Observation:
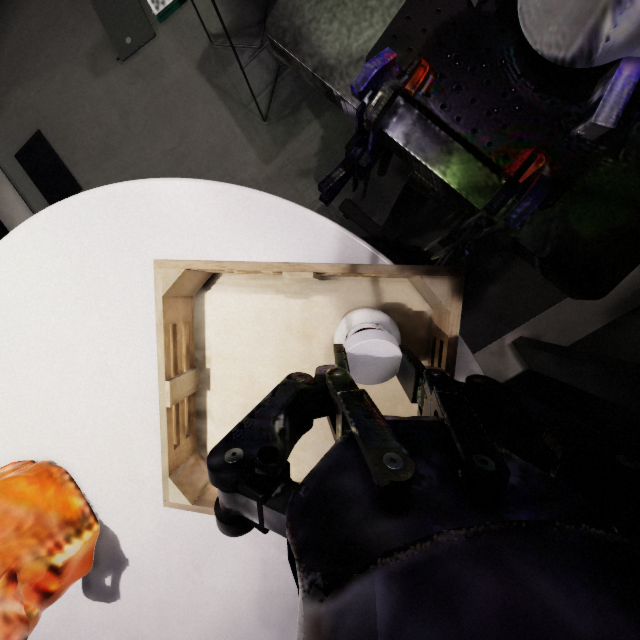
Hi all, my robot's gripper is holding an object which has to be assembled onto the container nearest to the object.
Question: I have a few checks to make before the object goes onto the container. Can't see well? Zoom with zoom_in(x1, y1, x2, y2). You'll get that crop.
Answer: zoom_in(320, 300, 430, 410)
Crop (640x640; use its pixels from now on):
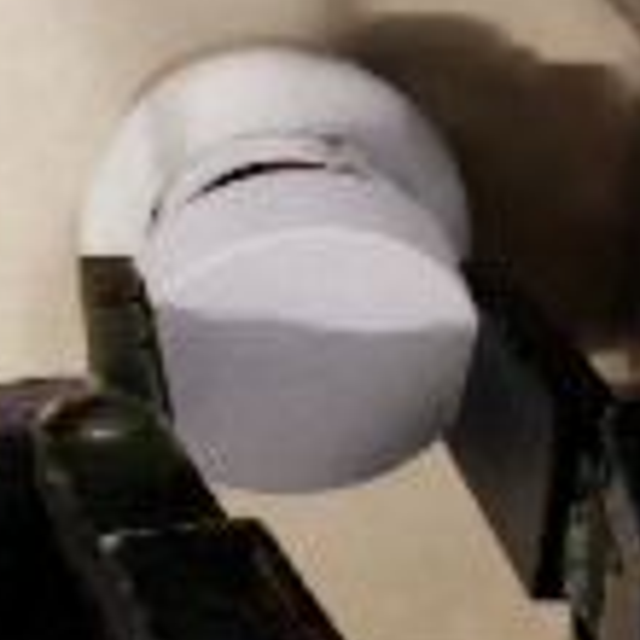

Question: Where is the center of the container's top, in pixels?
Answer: [282, 281]

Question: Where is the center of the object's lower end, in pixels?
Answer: [288, 307]

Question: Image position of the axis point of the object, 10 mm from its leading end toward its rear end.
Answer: [302, 365]

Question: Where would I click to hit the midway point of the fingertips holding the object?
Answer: [284, 332]

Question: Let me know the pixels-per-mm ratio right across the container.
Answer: 8.0

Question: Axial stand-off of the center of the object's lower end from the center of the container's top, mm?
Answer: Can't tell exactly when looking along the axis: about 0 to 16 mm. A side view would help.

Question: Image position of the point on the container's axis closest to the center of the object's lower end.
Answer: [288, 305]

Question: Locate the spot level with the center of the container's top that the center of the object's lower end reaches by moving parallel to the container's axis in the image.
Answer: [281, 283]

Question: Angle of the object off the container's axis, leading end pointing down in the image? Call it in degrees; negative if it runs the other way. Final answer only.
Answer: -25

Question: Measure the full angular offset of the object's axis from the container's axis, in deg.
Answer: 26
